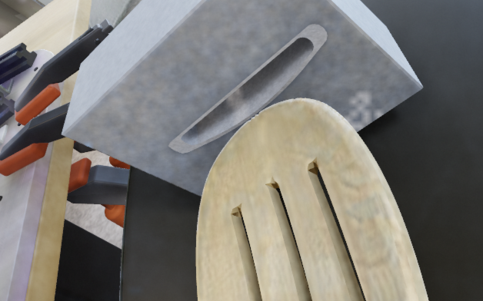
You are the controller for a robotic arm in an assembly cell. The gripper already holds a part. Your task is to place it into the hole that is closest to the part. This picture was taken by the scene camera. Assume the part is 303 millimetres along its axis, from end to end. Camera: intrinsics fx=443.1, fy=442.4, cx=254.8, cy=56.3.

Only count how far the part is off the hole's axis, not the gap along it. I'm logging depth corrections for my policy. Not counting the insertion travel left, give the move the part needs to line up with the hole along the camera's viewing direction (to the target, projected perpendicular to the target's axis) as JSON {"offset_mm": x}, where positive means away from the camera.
{"offset_mm": 4.5}

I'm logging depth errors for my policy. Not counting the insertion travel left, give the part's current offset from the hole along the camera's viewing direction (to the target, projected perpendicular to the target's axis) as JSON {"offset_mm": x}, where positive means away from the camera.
{"offset_mm": -4.5}

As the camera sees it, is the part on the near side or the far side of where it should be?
the near side

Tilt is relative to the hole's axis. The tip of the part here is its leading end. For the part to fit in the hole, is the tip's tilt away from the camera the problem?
No

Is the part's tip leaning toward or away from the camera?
It's leaning toward the camera.

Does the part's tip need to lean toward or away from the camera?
It needs to lean away from the camera.

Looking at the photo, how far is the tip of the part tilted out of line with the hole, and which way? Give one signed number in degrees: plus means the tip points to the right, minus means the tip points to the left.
-3.2°

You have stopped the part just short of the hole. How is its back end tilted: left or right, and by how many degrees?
Right, 3.2°

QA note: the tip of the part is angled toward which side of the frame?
Left

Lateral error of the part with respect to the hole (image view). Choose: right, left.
Right

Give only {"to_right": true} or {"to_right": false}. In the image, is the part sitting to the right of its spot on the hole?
{"to_right": true}

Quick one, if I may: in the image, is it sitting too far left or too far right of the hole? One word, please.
right
